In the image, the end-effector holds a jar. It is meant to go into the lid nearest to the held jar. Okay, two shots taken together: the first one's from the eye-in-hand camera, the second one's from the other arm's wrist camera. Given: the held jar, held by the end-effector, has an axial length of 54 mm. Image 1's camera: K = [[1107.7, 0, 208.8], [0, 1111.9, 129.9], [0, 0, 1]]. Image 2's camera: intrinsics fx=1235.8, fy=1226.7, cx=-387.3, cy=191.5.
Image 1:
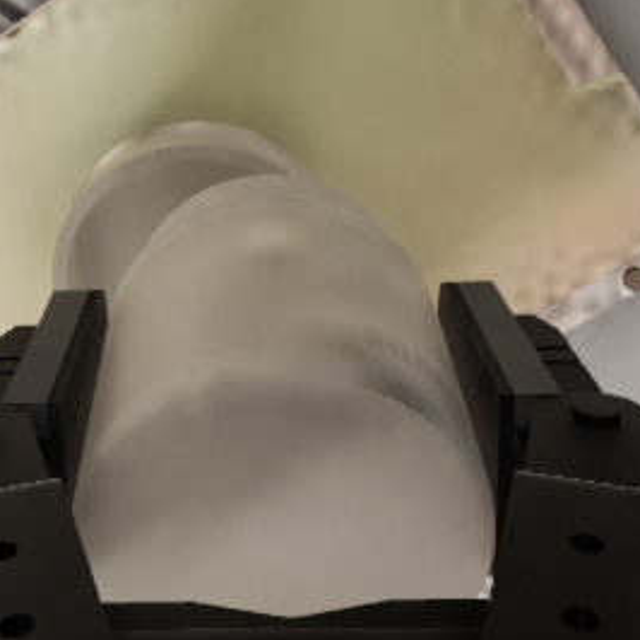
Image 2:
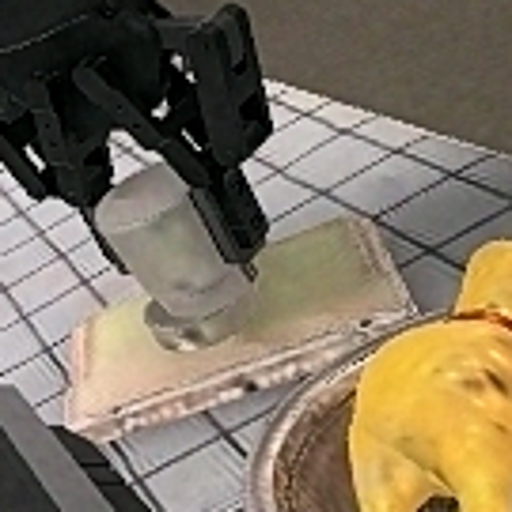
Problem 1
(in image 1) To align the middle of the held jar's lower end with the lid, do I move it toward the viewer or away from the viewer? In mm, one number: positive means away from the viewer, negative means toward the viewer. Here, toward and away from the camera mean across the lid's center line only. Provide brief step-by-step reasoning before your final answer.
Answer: Image 1: leading end at (269,297), lid at (197,284)
Image 2: leading end at (210,285), lid at (193,297)
Let g be the gap along the axis, d the offset away from image 1's camera, and s the offset to the right in image 1
s ≈ 11.3 mm
In image 1 it looks 1.1 mm out along the axis: 0.44 g + 0.9 d - 0.07 s = 1.1
In image 2 it looks 1.4 mm out along the axis: 0.89 g - 0.32 d - 0.33 s = 1.4
Solving: g = 5.5 mm, d = -0.6 mm
Answer: 0.6

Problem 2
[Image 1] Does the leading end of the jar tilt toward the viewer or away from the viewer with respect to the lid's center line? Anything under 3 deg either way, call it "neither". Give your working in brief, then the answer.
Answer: If it were straight, the jar would be seen about 27° from end-on
It's seen about 31° from end-on
Its rear end leans 31 - 27 = 4° away from the viewer, so its leading end points toward the viewer
Answer: Toward
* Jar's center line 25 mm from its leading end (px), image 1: (274,395)
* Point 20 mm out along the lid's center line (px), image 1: (193,346)
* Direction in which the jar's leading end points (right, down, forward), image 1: [0.02, -0.38, 0.92]
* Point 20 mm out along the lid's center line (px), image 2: (171,261)
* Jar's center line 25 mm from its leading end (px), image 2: (179,242)
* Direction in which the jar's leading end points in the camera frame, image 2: [0.62, 0.76, 0.20]
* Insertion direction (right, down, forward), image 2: [0.57, 0.80, 0.17]
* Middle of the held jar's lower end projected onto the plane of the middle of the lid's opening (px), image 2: (216,295)
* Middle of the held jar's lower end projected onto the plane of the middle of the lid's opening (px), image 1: (268,281)
